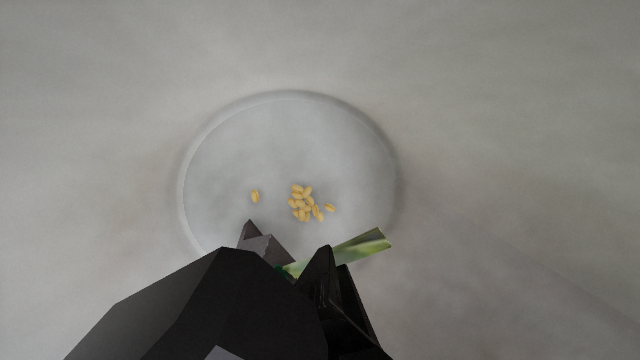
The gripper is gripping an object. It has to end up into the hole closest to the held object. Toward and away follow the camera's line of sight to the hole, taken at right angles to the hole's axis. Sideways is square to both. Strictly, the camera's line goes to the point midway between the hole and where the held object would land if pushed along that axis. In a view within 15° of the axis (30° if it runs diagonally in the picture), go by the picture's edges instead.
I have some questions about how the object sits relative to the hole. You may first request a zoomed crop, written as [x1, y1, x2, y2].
[260, 220, 380, 340]
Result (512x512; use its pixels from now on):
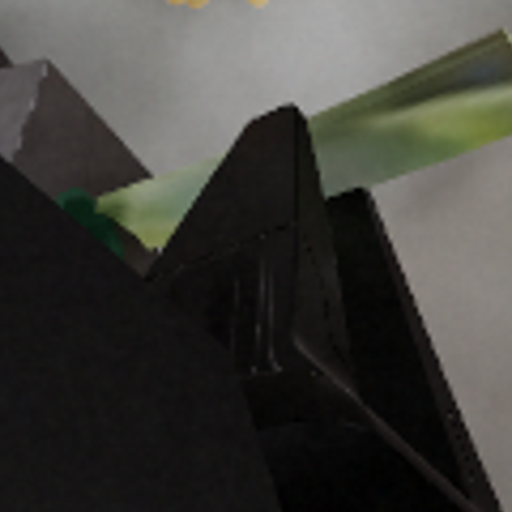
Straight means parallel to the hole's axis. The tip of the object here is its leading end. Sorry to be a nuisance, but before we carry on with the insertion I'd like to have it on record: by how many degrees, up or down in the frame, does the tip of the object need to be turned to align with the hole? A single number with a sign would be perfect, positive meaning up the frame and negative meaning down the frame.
+9°
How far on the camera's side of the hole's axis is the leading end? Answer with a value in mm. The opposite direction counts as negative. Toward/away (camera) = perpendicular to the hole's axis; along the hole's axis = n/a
-9.5
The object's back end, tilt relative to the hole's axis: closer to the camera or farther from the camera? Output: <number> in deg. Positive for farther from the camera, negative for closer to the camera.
-6
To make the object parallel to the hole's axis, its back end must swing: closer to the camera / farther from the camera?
Farther
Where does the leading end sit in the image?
(122, 219)
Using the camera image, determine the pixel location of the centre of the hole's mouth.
(91, 230)
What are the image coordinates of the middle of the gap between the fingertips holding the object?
(302, 151)
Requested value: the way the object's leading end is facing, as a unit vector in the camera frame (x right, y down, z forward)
[-0.83, 0.45, 0.32]
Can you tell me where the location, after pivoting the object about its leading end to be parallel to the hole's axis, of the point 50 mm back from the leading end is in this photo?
(348, 181)
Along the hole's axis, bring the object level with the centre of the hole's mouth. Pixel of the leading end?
(117, 220)
